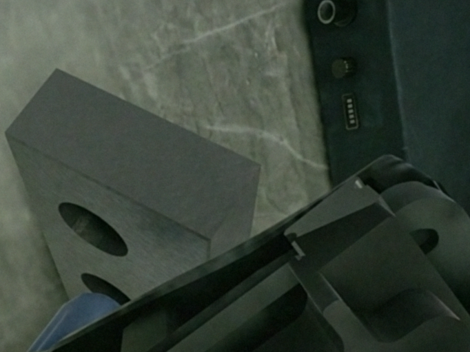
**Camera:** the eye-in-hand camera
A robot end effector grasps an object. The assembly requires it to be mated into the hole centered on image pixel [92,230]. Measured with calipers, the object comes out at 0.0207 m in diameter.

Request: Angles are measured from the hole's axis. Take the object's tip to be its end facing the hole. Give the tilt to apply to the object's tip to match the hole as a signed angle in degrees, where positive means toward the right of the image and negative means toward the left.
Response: -2°

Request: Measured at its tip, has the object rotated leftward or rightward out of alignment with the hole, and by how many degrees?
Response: Rightward, 2°

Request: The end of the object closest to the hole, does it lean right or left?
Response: It leans right.

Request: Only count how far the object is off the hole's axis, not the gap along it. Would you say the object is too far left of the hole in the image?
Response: No

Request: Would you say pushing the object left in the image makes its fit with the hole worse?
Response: No

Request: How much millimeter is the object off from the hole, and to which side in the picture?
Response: 15.9 mm to the right

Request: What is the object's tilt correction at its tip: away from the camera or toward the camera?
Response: The tip needs 2° toward the camera.

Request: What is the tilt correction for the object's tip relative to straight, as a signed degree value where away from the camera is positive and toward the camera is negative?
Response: -2°
